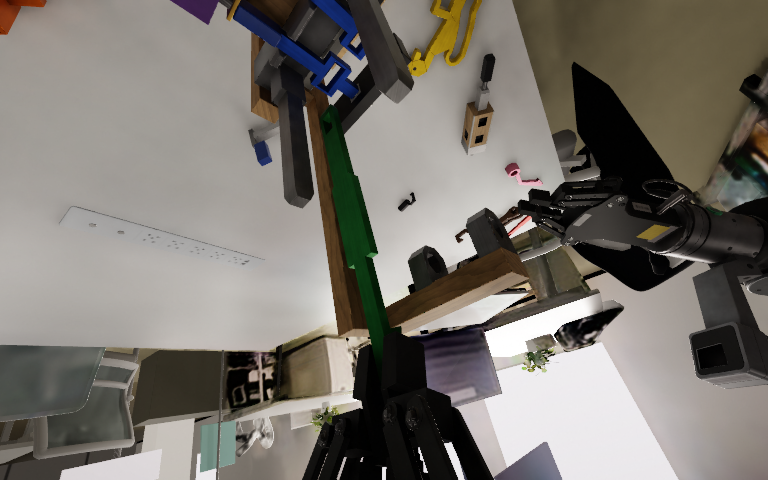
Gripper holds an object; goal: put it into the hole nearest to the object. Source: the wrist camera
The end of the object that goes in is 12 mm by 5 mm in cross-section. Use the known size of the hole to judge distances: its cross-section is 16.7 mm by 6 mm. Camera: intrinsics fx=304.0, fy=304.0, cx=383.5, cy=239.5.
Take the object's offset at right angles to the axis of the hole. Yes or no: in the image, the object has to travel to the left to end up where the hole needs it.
No
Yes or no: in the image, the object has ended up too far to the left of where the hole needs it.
Yes
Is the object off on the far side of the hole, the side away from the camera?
Yes
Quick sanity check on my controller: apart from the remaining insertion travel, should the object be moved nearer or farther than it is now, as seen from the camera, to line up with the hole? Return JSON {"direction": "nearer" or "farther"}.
{"direction": "nearer"}
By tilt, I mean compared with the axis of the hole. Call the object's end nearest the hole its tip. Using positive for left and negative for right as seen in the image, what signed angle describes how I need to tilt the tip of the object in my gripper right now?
-2°
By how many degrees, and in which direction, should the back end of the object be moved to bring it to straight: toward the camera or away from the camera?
3°, toward the camera
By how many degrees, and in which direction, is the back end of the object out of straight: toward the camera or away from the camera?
3°, away from the camera
